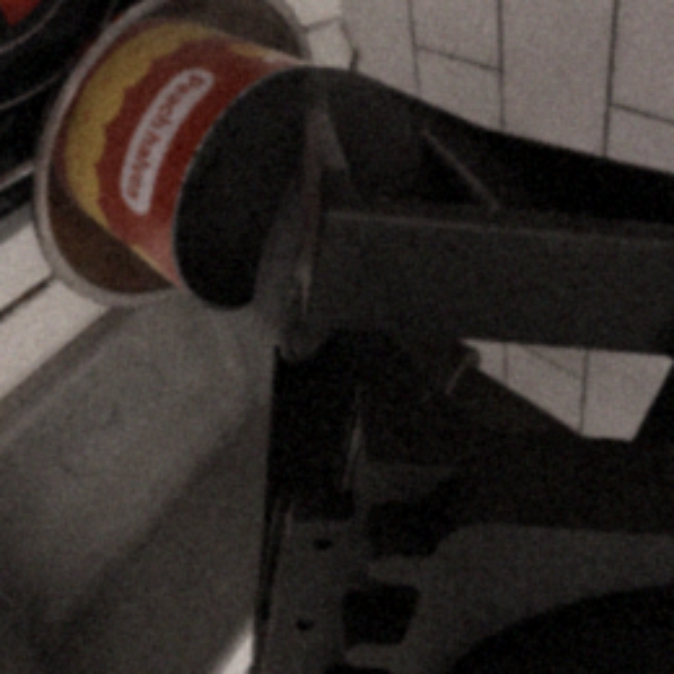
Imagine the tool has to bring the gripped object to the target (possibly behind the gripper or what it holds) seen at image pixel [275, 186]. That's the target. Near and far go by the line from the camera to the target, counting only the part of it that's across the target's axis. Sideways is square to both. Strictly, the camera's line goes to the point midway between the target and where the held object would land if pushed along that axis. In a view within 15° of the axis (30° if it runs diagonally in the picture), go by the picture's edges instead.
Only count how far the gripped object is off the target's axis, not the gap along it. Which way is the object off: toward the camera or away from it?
Away from the camera, 7 mm.

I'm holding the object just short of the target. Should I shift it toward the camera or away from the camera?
I should shift it toward the camera.

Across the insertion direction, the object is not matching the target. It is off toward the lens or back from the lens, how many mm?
Back from the lens, 7 mm.

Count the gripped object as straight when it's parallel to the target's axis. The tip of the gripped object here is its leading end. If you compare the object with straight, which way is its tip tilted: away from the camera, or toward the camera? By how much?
Toward the camera, 16 degrees
